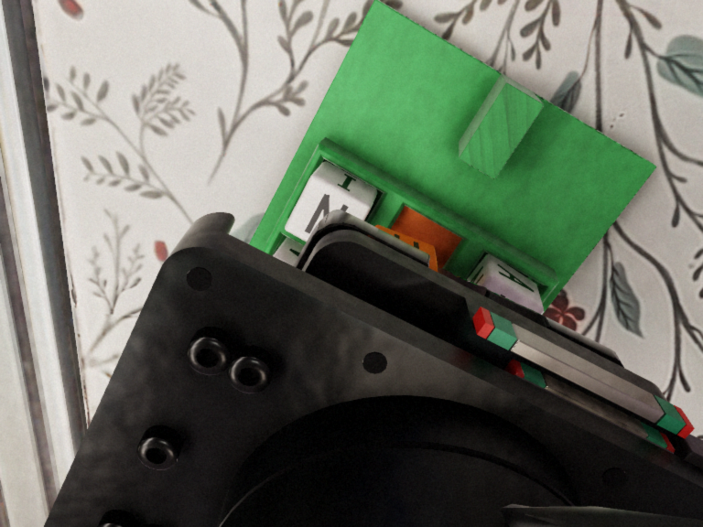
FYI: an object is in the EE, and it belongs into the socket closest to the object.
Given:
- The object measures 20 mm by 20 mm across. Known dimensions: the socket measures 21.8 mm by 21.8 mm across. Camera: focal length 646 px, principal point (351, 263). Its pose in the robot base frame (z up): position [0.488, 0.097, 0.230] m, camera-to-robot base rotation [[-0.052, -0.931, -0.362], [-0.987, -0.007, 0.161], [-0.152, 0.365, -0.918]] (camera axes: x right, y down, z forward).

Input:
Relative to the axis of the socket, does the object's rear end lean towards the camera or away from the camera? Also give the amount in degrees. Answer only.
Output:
3° away

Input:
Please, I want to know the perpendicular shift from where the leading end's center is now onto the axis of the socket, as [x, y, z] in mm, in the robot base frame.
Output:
[0.3, -6.8, 0.0]

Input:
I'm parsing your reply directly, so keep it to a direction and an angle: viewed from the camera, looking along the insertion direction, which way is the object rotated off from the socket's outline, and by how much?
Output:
counterclockwise 7°

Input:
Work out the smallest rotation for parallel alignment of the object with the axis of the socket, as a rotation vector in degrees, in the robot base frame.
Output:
[-6, 4, 0]

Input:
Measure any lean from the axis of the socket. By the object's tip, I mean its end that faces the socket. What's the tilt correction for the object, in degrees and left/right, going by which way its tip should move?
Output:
6° right

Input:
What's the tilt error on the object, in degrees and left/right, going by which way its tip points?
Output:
6° left

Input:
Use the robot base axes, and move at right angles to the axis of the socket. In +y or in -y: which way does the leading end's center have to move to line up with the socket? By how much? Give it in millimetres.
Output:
6.8 mm -y

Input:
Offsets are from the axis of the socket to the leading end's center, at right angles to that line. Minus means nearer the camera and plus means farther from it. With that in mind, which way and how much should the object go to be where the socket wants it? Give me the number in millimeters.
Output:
-1.7 mm
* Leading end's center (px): (393, 261)
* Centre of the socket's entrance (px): (416, 251)
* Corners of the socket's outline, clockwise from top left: (403, 203), (467, 240), (429, 297), (367, 262)
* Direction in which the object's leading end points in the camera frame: [0.05, -0.44, 0.90]
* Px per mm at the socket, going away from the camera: 2.9
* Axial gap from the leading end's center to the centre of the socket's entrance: 7.9 mm
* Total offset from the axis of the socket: 6.8 mm
